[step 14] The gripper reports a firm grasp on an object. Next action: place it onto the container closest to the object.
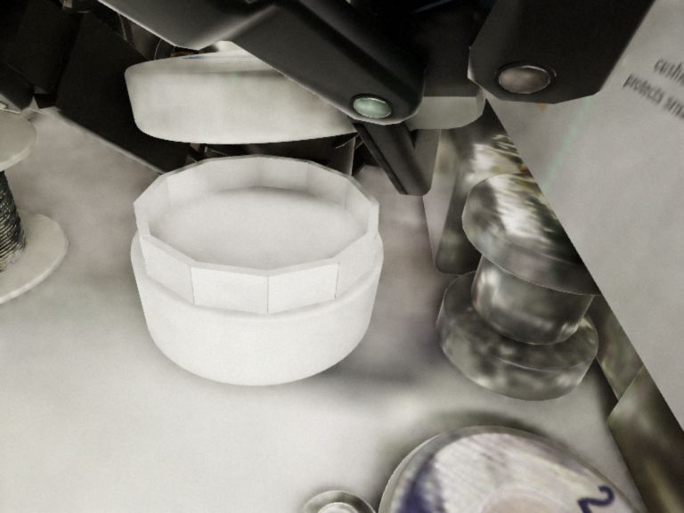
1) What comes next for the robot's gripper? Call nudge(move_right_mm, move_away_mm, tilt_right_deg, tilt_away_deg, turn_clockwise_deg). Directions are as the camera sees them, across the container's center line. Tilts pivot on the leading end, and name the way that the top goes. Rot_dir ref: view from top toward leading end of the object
nudge(-4.4, -10.2, 7, -9, 0)
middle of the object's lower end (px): (281, 112)
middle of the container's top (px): (262, 202)
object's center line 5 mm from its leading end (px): (278, 89)
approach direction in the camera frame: [-0.09, 0.82, 0.57]
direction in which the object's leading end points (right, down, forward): [0.05, 0.89, 0.46]
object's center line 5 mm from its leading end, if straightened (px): (281, 90)
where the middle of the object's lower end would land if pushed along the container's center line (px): (280, 183)
